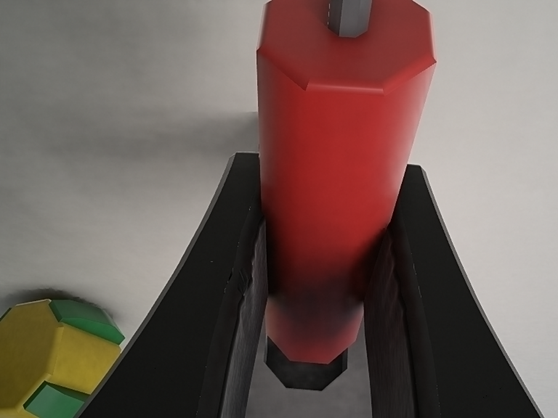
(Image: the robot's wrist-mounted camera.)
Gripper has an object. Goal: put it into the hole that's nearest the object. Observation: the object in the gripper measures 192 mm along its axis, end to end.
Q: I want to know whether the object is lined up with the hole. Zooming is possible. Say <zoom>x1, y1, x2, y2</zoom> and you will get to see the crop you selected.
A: <zoom>180, 88, 510, 418</zoom>
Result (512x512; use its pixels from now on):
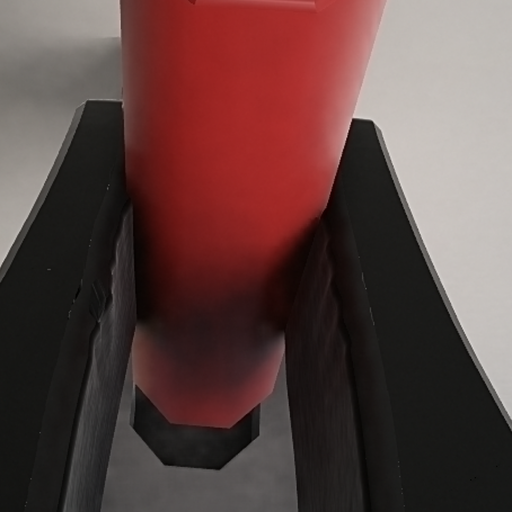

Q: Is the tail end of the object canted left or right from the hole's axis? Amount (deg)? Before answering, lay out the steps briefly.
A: Leading end at (203, 362)
50 mm back along its center line: (232, 128)
If it were straight, that would be at (232, 131)
The difference has a component of 0.9 px left
At about 11.51 px/mm, that's 0.9 / 11.51 = 0.1 mm
Its tail end leans asin(0.1 / 50) = 0° that way
Answer: 0 deg

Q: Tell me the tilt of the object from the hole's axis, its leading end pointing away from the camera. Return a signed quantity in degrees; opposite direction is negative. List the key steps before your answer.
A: Leading end at (203, 362)
50 mm back along its center line: (232, 128)
If it were straight, that would be at (232, 131)
The difference has a component of 2.8 px away from the camera
At about 9.02 px/mm, that's 2.8 / 9.02 = 0.3 mm
Its tail end leans asin(0.3 / 50) = 0° that way
Answer: 0

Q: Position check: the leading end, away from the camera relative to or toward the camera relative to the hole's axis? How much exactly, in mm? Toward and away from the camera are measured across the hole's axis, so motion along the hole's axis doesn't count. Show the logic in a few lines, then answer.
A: Leading end at (203, 362), hole at (195, 403)
Gap along the axis ≈ 22.9 mm
Pushed straight in, it lands at (195, 423)
Its miss has a component of 19.0 px toward the camera
Scale that way ≈ 6.24 px/mm
Offset = 19.0 / 6.24 = 3.0 mm
Answer: toward, 3.0 mm
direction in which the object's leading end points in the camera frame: [0.00, 0.57, 0.82]
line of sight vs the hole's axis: 21 deg
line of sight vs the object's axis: 24 deg
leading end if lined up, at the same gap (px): (203, 341)
